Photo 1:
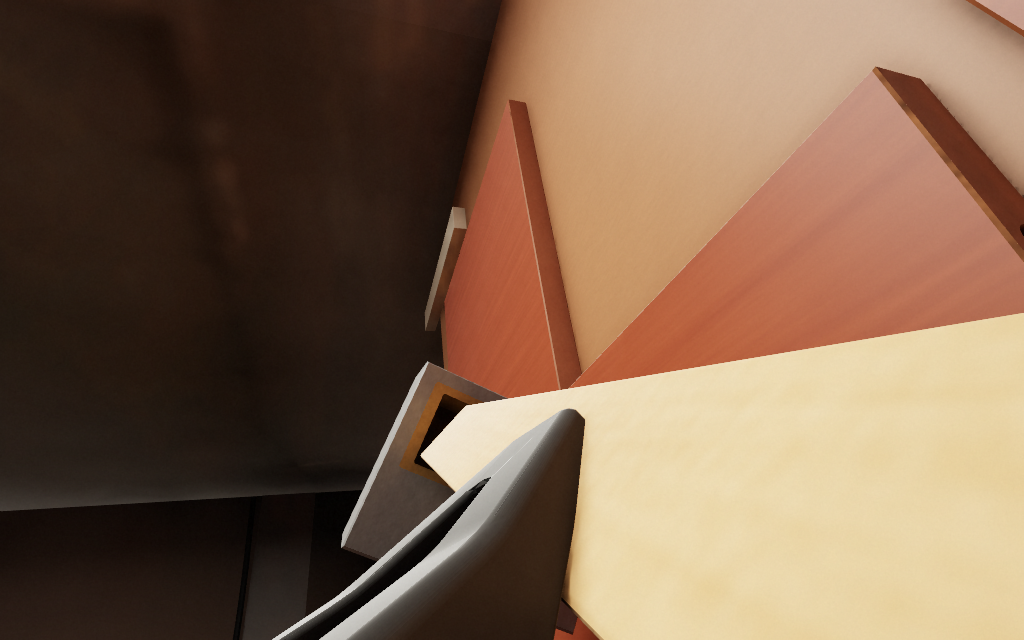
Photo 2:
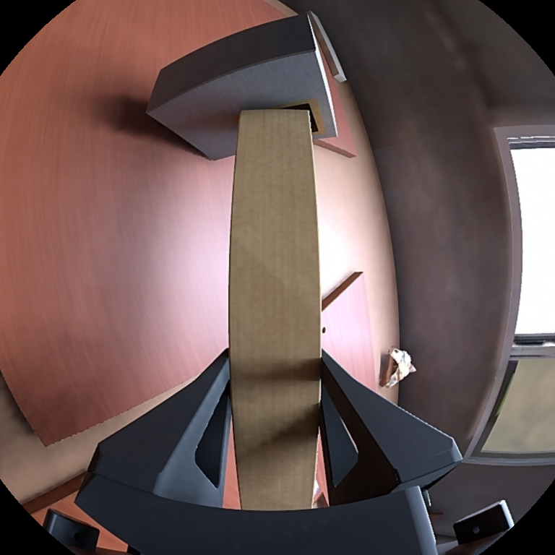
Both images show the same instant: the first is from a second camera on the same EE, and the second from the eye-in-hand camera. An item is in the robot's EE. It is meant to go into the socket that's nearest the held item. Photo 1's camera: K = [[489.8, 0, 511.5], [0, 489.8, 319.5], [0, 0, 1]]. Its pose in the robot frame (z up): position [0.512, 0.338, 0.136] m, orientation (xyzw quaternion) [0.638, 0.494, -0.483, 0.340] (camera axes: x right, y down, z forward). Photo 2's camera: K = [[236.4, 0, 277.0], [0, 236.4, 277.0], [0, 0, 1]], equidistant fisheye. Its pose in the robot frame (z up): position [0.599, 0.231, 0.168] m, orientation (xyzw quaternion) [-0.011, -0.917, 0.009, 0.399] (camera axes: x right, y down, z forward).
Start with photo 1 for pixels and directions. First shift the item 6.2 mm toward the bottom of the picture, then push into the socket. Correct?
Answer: Not yet. That move goes the wrong way. Tilt the item's back end 3° to the right and 5° toward the top of the picture, pivoting on its leading end. Turn it 20° anticlockwise, as seen from its back end. Shift the item 6.2 mm toward the top of the picture. Then guide it straight in.
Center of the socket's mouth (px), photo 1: [475, 446]
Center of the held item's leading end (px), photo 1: [477, 462]
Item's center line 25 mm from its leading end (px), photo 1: [490, 468]
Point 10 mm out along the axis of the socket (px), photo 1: [481, 446]
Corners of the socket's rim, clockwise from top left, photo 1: [443, 393], [531, 432], [507, 501], [413, 462]
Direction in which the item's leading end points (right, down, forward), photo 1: [-0.25, 0.19, 0.95]
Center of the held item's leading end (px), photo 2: [274, 124]
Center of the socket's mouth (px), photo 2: [281, 124]
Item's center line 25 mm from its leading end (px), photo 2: [274, 155]
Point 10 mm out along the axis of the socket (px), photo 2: [281, 136]
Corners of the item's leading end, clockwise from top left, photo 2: [239, 109], [308, 109], [304, 138], [244, 138]
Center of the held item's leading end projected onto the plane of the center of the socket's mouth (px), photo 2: [274, 119]
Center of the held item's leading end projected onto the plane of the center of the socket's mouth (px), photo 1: [475, 462]
